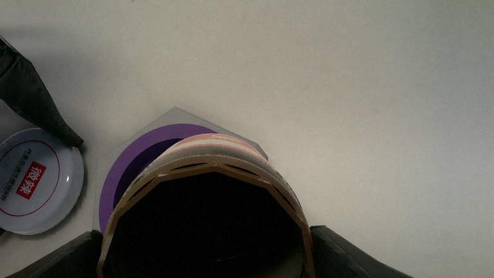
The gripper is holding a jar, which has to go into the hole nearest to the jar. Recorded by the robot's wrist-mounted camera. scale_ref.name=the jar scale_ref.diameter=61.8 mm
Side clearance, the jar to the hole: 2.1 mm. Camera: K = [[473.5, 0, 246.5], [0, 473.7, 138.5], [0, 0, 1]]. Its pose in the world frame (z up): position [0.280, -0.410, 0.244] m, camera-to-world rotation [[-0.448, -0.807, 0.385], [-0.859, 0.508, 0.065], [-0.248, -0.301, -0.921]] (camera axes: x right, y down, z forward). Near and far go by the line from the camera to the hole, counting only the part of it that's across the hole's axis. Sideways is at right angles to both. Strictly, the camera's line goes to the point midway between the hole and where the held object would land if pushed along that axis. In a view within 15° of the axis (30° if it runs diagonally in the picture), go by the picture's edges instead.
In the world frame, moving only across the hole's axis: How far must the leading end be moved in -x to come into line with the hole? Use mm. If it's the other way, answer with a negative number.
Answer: -15.1

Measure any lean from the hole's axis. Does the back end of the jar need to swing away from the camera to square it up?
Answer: Yes

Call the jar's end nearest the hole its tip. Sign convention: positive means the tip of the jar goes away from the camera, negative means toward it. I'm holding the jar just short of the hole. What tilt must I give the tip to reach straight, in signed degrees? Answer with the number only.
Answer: -26.1

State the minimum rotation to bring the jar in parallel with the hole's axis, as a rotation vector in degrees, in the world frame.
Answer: [-5, 28, 0]

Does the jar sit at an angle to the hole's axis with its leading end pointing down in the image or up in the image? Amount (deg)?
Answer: 11.3° up

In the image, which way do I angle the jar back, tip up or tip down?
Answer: Tip down

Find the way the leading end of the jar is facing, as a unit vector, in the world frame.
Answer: [0.47, 0.09, -0.88]

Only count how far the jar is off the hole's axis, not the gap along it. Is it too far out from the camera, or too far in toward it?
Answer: Too far in toward the camera, 24.4 mm.

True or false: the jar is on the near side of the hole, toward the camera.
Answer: True
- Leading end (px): (211, 200)
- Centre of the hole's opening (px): (172, 201)
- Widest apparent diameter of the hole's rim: 134 px
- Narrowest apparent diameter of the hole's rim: 119 px
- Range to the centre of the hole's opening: 24.2 cm
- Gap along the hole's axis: 14.7 mm
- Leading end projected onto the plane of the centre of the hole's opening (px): (221, 206)
